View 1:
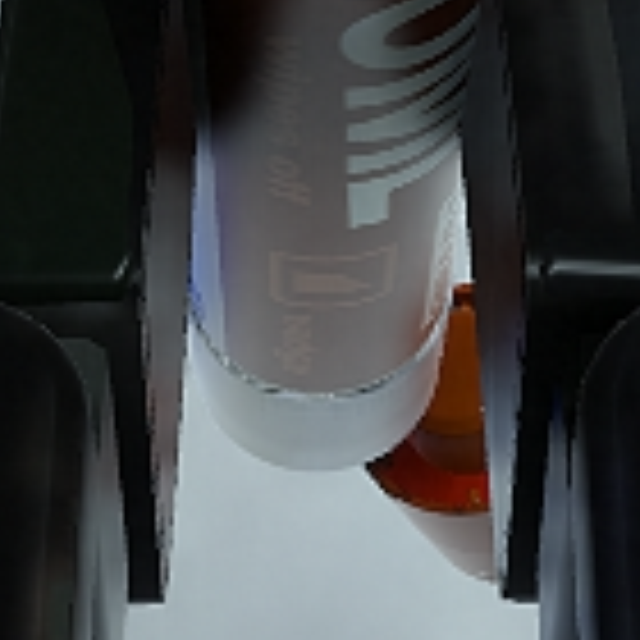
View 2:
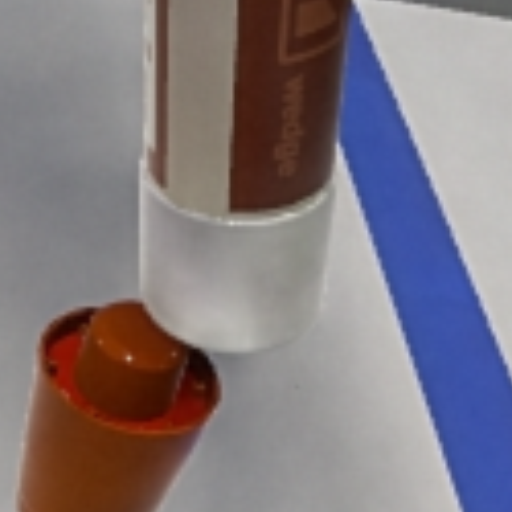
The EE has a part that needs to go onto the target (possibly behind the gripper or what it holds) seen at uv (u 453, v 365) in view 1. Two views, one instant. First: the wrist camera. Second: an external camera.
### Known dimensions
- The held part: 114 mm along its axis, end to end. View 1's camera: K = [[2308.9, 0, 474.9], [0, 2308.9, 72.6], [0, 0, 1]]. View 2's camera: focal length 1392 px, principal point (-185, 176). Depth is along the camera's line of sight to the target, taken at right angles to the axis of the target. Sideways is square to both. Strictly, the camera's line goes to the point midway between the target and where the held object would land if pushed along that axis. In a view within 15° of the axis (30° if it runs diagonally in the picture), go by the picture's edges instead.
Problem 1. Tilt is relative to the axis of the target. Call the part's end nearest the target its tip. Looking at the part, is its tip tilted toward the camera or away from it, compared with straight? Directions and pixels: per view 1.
away
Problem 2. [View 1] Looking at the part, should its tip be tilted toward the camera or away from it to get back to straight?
toward
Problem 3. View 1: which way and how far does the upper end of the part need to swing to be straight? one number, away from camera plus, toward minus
+10°
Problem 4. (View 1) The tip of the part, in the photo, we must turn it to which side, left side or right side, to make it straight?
right
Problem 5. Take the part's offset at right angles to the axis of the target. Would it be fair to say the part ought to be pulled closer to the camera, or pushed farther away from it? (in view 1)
pulled
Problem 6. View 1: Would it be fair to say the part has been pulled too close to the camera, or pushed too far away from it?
pushed
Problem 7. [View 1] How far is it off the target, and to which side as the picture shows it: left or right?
9 mm to the left
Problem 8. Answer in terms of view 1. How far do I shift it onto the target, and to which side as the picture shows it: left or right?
9 mm to the right
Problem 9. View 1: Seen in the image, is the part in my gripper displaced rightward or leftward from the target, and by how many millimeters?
Leftward, 9 mm
